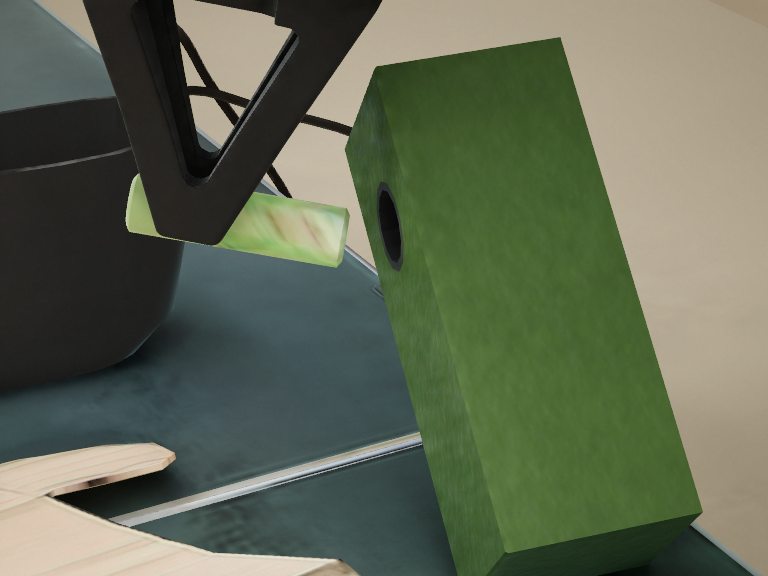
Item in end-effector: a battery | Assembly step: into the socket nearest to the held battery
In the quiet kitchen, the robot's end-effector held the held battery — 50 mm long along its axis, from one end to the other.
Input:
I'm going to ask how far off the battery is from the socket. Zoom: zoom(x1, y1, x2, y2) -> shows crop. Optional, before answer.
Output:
zoom(190, 130, 420, 360)
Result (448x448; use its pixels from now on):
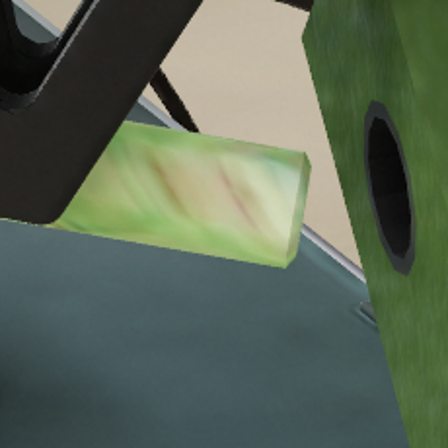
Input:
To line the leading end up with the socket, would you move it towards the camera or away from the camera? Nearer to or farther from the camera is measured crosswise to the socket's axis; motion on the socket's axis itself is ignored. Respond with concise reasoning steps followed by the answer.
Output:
Leading end at (303, 211), socket at (389, 187)
Gap along the axis ≈ 9.6 mm
Pushed straight in, it lands at (381, 197)
Its miss has a component of 9.3 px away from the camera
Scale that way ≈ 2.08 px/mm
Offset = 9.3 / 2.08 = 4.5 mm
=> Towards
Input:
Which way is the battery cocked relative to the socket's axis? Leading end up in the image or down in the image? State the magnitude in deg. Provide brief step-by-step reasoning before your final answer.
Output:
Leading end at (303, 211)
20 mm back along its center line: (135, 182)
If it were straight, that would be at (138, 240)
The difference has a component of 58.0 px up in the image
At about 8.56 px/mm, that's 58.0 / 8.56 = 6.8 mm
Its tail end leans asin(6.8 / 20) = 20° that way, so its leading end points down in the image
=> Down, 20°
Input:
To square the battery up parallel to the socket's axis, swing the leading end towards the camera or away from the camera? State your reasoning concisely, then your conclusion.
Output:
If it were straight, the battery would be seen about 77° from end-on
It's seen about 91° from end-on
Its tail end leans 91 - 77 = 14° away from the camera, so its leading end points towards the camera
=> Away
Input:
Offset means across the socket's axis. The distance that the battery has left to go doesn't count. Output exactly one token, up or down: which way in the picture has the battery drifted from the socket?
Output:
down
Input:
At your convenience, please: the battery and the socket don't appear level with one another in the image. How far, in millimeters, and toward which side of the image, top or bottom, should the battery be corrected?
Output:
Toward the top, 1.0 mm
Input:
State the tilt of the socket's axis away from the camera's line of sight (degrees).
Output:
76°
